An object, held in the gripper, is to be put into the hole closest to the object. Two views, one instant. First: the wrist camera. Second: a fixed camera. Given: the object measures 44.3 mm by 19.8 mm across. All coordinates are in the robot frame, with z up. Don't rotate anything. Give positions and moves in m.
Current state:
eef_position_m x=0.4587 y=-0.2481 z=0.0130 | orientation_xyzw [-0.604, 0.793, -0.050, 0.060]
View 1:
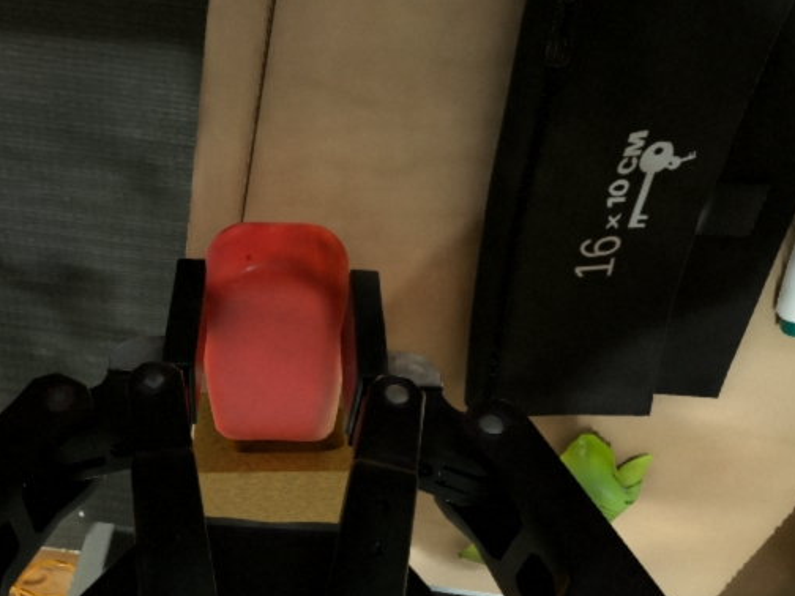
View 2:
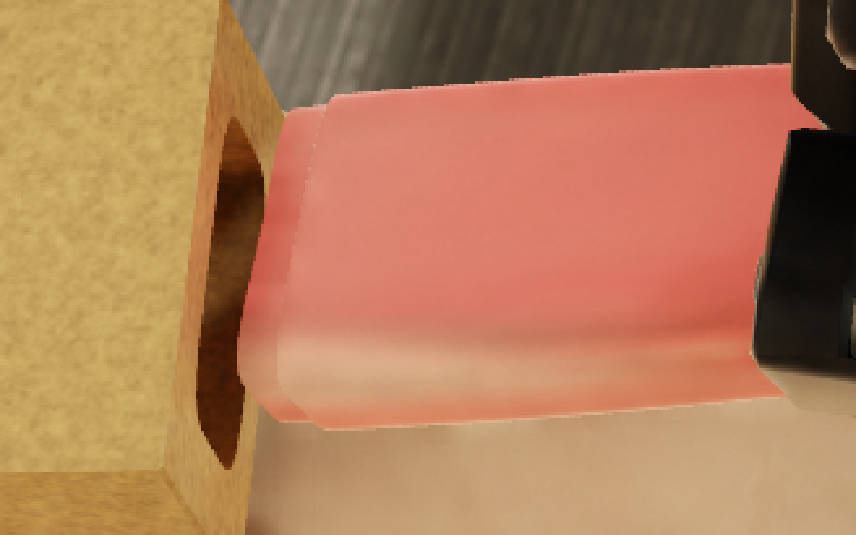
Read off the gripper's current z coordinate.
0.0130
